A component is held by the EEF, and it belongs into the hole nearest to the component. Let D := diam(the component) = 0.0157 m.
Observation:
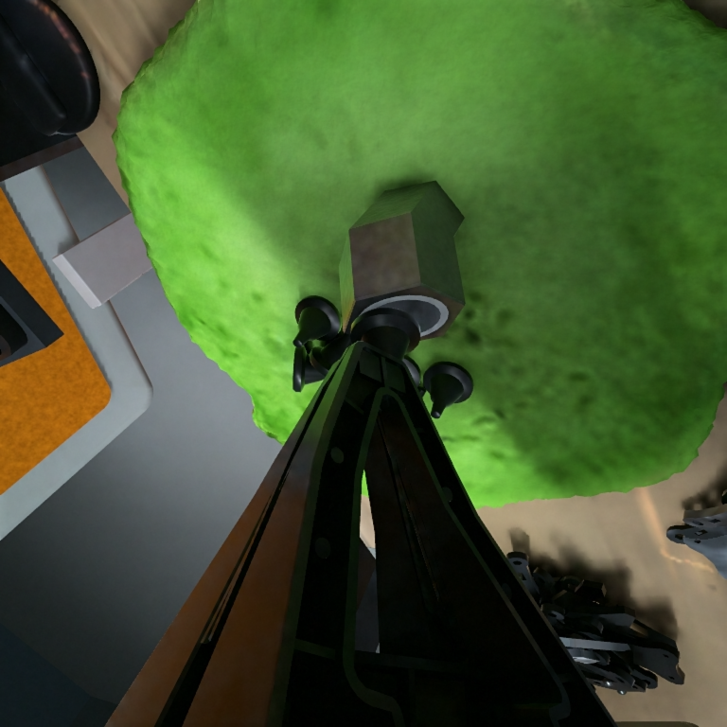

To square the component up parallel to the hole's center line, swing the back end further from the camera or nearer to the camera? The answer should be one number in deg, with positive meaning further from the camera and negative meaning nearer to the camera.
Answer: 12

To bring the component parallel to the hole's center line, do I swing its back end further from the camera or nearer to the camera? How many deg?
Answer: further, 12°

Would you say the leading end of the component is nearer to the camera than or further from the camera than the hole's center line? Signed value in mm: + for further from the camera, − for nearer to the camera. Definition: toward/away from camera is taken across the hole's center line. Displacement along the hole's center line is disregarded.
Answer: -0.7

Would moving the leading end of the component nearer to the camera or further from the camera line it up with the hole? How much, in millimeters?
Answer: further, 0.7 mm

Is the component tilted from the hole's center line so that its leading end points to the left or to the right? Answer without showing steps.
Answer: right

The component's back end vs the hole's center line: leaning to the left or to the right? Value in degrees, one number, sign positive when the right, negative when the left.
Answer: -5

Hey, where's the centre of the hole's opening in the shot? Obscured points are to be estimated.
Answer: (402, 319)

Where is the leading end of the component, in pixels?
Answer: (385, 328)

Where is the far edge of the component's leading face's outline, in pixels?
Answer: (387, 349)

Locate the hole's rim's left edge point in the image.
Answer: (364, 324)

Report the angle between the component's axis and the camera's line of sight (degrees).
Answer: 50°

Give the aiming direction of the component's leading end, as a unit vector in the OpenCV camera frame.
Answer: [0.03, -0.81, 0.59]

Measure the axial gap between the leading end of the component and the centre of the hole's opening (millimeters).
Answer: 2.0 mm

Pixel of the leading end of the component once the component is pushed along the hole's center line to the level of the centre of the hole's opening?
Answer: (384, 320)
